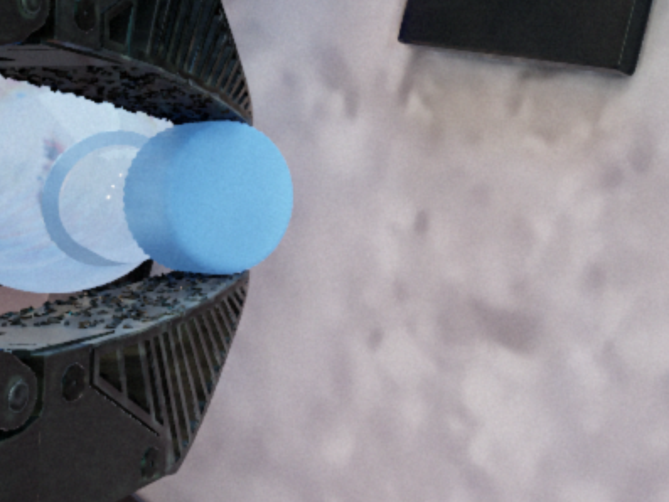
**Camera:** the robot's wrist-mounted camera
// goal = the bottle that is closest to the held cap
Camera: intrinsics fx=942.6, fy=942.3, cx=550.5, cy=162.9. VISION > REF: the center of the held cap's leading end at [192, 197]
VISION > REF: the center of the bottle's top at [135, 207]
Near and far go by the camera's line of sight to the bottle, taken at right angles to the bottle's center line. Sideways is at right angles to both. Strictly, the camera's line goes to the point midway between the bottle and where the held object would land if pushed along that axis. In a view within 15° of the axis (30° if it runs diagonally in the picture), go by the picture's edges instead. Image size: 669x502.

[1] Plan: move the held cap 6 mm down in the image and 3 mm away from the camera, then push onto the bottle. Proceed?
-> Not yet. Tilt the held cap's rear end 12 deg down in the image and 2 deg towards the camera, pivoting on its leading end. Then make that move, and push it straight on.
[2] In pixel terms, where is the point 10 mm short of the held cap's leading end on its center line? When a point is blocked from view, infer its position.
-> [222, 197]
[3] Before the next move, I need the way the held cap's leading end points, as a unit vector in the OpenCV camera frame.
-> [-0.82, 0.02, 0.57]
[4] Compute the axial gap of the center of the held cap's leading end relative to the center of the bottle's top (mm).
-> 26
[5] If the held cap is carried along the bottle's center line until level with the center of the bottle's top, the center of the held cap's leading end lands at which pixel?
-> [136, 176]
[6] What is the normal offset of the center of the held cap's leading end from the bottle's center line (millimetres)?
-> 7
